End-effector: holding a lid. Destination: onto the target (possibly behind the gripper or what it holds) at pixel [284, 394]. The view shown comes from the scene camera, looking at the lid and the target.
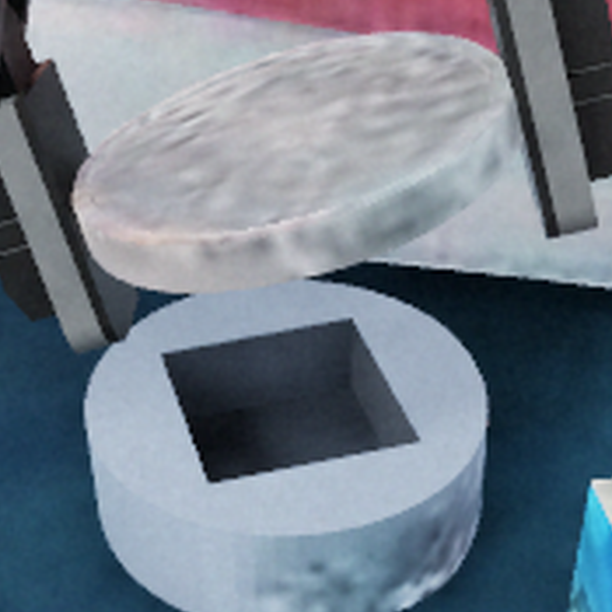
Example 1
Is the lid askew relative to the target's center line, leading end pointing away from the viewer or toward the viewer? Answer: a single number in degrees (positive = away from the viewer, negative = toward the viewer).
-6

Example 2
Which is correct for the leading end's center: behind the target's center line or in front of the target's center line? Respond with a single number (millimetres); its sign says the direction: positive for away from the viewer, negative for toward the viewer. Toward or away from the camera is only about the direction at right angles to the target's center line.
+0.6

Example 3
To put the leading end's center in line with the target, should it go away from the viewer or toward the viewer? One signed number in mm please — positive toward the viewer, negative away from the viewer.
+0.6

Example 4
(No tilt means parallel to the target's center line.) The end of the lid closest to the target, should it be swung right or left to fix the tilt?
It should be swung left.

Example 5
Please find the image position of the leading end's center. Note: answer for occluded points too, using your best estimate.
(297, 174)

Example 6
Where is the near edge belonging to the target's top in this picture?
(287, 537)

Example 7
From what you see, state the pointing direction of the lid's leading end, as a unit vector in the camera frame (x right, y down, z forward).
[0.31, 0.86, 0.40]

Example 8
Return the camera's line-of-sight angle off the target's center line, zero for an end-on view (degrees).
51 degrees

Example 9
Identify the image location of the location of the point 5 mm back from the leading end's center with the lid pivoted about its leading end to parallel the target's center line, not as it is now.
(296, 142)

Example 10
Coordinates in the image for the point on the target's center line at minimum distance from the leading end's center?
(277, 177)

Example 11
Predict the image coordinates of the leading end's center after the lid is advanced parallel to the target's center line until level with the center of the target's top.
(302, 391)
